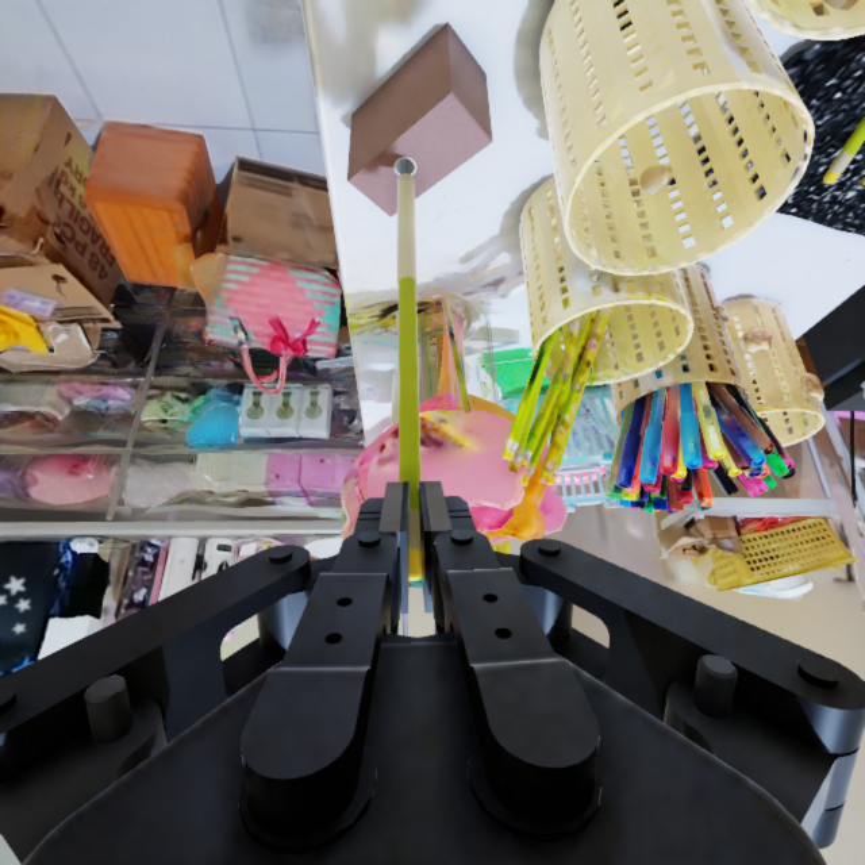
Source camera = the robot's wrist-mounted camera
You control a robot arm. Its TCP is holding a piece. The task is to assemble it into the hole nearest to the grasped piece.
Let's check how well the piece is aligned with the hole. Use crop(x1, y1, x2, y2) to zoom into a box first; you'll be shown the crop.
crop(320, 120, 460, 260)
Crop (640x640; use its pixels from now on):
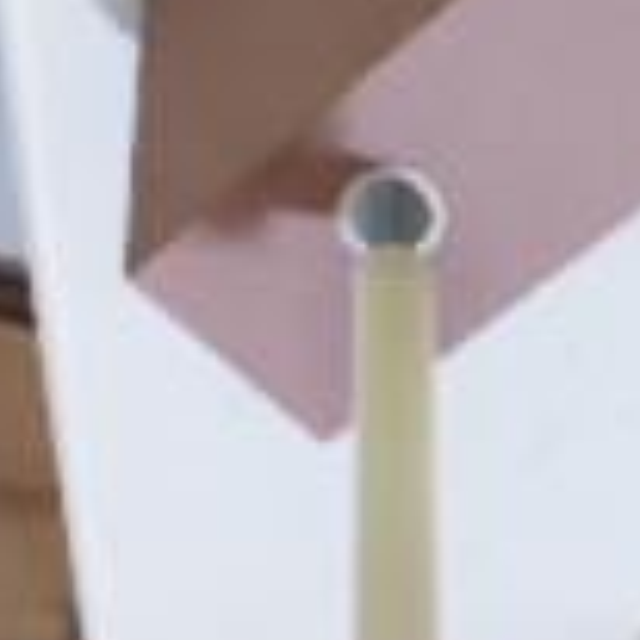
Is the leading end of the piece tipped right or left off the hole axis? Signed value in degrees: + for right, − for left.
-1
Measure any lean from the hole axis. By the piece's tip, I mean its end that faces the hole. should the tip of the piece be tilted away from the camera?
no
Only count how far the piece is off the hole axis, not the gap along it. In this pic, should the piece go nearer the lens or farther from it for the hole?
Farther
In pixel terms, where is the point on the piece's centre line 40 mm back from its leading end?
(396, 558)
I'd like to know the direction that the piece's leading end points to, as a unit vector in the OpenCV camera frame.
[-0.03, -0.88, 0.47]
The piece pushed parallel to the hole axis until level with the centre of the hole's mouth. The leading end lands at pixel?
(393, 186)
